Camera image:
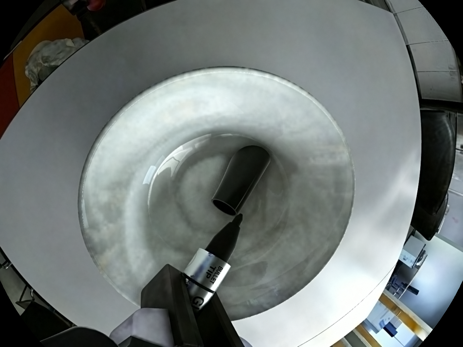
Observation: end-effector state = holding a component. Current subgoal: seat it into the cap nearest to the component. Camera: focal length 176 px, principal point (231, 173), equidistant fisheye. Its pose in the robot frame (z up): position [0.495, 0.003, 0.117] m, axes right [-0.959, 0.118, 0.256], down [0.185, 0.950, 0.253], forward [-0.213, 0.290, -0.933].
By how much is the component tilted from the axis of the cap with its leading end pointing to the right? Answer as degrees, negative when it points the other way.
1
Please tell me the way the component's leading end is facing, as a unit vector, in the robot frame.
[-0.71, -0.45, -0.54]
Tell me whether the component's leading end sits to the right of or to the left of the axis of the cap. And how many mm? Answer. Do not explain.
8.8 mm right
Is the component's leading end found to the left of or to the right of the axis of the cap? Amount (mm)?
8.8 mm right
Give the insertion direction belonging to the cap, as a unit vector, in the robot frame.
[-0.70, -0.49, -0.52]
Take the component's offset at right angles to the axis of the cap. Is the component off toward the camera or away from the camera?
toward the camera
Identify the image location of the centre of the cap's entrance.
(224, 207)
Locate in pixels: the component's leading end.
(241, 213)
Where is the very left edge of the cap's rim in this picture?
(212, 201)
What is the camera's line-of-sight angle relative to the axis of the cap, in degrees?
71
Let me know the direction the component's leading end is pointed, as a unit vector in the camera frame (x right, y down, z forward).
[0.49, -0.70, 0.53]
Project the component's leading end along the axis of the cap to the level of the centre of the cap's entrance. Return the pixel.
(242, 212)
